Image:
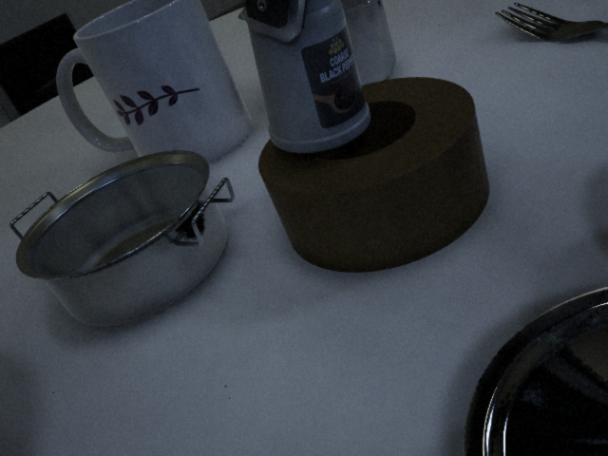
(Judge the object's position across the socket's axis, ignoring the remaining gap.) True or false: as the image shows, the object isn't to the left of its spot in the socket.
False
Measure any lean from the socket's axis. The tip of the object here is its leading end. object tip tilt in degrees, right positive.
-6.7
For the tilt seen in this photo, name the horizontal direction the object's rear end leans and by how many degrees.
Right, 6.7°
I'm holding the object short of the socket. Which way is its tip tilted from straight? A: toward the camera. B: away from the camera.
B
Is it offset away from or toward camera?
Away
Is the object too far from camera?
Yes
